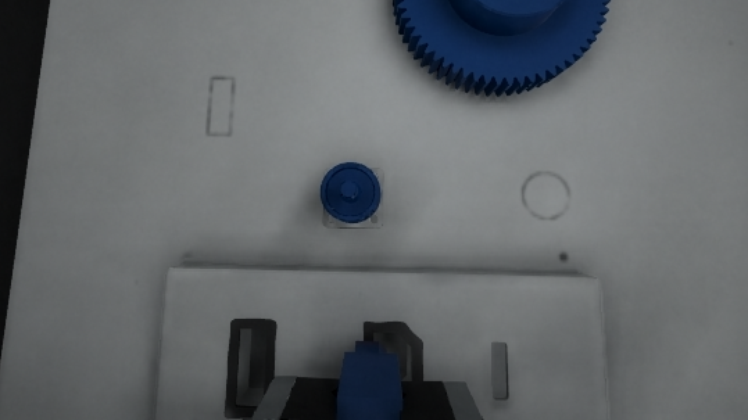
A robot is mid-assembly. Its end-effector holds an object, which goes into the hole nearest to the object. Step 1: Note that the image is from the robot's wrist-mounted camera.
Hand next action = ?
Swing the object's tail end 7.0 degrees towards the camera, pivoting on its leading end. Move the object 5.7 mm right. Then guide it straight in.

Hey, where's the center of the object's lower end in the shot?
[370, 374]

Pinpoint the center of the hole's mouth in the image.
[392, 370]

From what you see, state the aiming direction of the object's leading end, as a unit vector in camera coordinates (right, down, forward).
[0.04, 0.00, 1.00]

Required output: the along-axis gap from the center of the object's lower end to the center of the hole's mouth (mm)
1.1

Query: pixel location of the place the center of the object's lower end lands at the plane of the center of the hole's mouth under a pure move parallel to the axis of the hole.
[370, 372]
